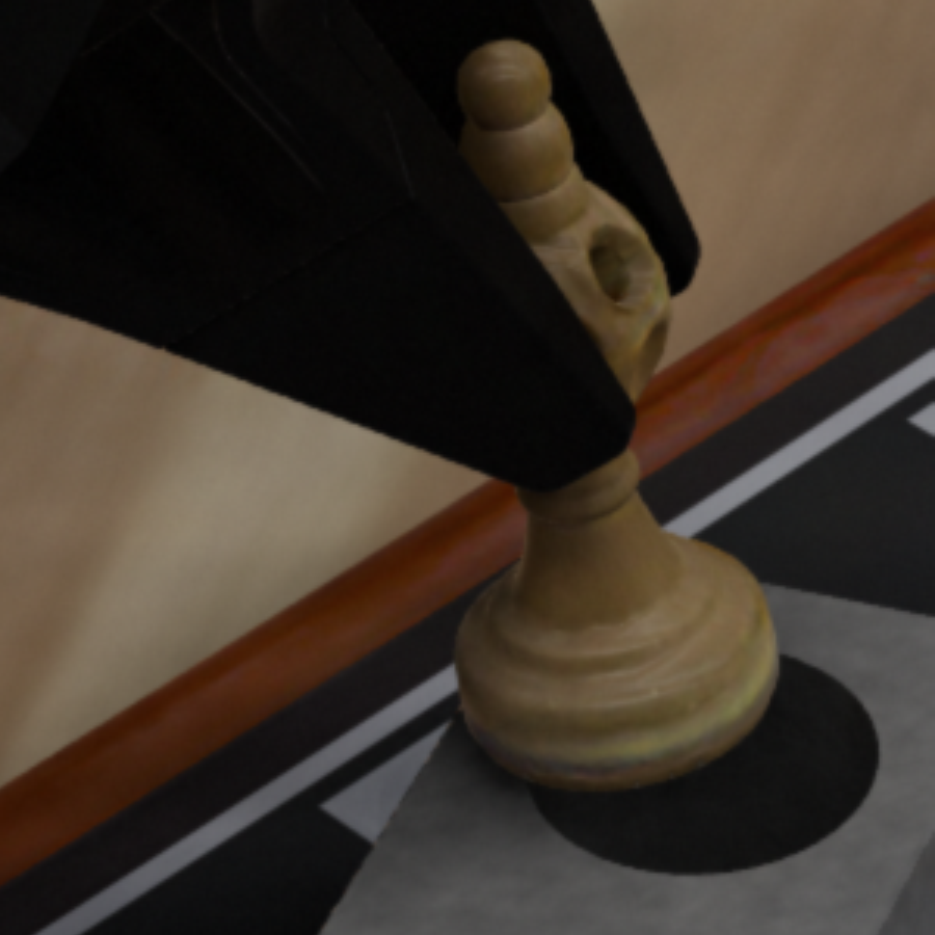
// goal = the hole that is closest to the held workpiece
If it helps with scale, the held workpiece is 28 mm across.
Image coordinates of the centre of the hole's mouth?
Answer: (701, 757)
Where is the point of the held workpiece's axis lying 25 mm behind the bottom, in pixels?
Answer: (576, 468)
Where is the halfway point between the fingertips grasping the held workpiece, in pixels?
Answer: (623, 373)
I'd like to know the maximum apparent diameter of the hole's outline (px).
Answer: 355 px
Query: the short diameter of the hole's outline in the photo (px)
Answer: 228 px
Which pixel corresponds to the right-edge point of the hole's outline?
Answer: (879, 744)
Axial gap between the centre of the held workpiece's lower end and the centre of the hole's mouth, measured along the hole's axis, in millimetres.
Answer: 2.6 mm
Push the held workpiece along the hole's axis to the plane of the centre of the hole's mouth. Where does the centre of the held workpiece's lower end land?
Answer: (626, 726)
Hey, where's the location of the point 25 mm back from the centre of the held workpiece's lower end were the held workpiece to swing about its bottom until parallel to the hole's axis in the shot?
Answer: (606, 480)
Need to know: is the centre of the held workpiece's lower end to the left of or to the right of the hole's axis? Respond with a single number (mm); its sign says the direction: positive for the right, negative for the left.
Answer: -6.3
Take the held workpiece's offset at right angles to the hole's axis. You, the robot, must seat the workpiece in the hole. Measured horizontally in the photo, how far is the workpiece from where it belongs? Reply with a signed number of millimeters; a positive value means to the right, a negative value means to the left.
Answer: -6.3 mm
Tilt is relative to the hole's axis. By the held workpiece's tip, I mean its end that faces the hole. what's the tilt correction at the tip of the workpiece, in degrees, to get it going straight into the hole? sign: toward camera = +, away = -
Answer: -5°
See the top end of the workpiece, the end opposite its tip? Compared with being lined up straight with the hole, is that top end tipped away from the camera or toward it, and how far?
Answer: Away from the camera, 5 degrees.
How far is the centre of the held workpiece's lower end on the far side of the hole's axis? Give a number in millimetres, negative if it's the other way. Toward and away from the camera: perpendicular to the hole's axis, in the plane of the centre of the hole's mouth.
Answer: 5.0
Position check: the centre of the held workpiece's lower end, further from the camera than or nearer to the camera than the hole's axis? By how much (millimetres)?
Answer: Further, 5.0 mm
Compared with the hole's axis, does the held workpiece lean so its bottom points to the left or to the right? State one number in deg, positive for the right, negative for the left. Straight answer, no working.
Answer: 6
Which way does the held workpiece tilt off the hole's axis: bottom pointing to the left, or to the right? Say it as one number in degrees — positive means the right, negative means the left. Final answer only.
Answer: 6
